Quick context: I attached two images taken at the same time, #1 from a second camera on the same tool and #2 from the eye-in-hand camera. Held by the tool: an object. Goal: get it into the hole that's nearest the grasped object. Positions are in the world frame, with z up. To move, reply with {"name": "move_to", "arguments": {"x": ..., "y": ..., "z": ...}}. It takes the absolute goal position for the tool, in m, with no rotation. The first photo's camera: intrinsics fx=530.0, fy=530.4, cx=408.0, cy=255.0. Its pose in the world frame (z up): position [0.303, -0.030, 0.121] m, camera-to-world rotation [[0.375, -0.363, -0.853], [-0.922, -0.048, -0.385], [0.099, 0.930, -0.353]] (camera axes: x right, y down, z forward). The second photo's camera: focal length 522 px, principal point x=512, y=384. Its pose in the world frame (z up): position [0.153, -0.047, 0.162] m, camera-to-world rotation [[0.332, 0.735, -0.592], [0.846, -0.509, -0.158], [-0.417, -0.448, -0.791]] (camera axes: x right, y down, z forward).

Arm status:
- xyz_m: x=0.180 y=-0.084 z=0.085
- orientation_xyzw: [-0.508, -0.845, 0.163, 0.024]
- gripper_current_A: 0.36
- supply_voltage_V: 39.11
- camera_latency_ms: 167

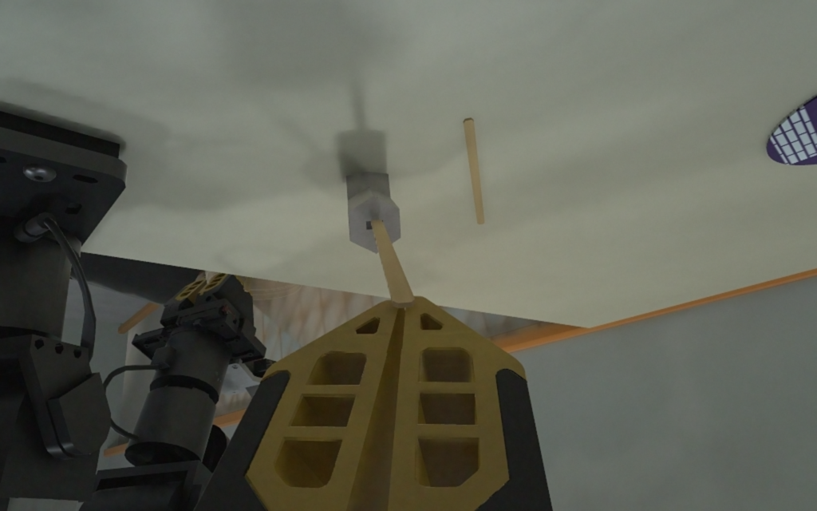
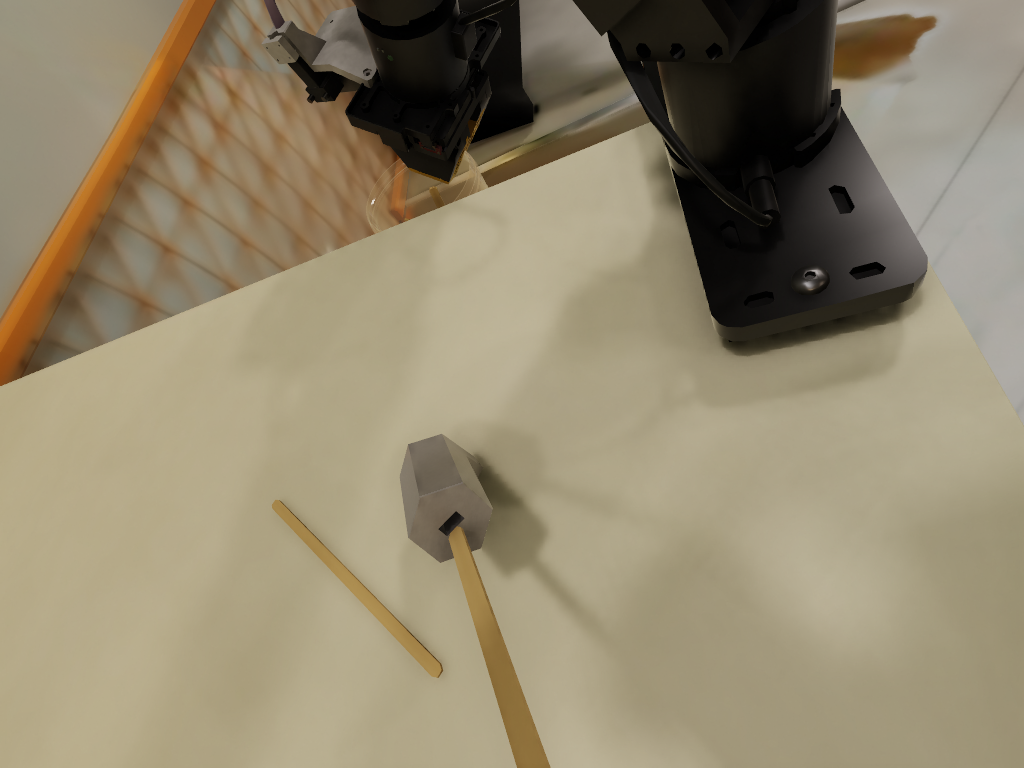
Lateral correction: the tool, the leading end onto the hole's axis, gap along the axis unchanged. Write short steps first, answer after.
Now at x=0.180 y=-0.084 z=0.085
Move by x=-0.001 y=0.000 z=0.002
x: 0.180 - 0.001 = 0.179
y: -0.084 + 0.000 = -0.084
z: 0.085 + 0.002 = 0.087
=> {"name": "move_to", "arguments": {"x": 0.179, "y": -0.084, "z": 0.087}}
